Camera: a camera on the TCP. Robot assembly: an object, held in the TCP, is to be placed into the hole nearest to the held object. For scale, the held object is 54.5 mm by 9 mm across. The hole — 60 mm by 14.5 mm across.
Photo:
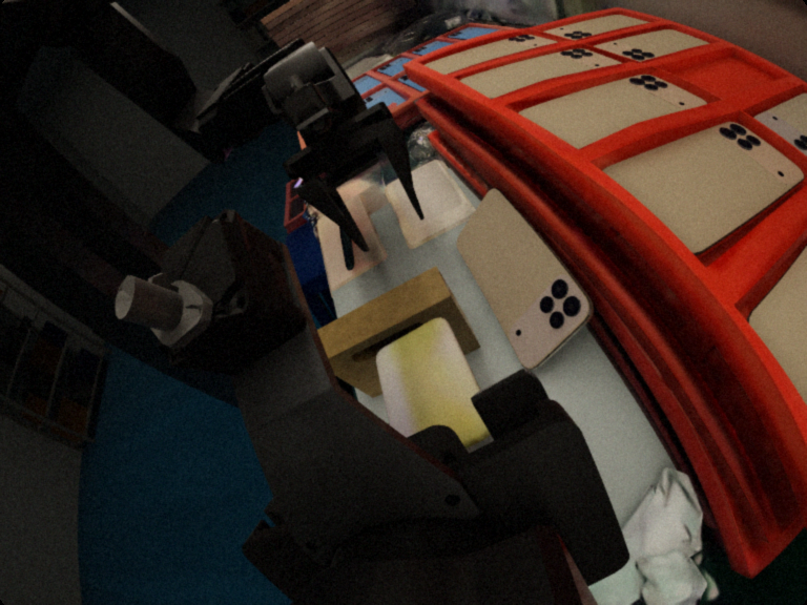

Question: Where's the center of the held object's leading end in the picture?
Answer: x=409, y=335
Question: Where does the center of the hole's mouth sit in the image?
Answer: x=387, y=343
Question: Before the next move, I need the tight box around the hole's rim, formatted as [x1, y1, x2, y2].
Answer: [351, 322, 425, 362]
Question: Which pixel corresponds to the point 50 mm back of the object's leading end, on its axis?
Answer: x=428, y=393
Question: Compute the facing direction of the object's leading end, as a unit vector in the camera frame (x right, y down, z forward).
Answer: [-0.21, -0.58, 0.79]
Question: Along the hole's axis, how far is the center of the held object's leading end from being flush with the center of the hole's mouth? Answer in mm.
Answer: 12.1 mm
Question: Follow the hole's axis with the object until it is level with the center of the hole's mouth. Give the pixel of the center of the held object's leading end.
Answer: x=405, y=321
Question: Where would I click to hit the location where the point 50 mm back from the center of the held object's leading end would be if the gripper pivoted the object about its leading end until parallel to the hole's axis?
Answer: x=432, y=401
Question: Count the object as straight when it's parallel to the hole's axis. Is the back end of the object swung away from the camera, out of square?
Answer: No
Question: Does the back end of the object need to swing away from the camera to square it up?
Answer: Yes
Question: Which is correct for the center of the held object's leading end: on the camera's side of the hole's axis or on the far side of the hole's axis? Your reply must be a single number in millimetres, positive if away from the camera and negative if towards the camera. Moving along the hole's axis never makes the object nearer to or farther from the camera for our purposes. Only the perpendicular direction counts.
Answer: -19.8
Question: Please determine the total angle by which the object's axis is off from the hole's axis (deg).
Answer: 12°
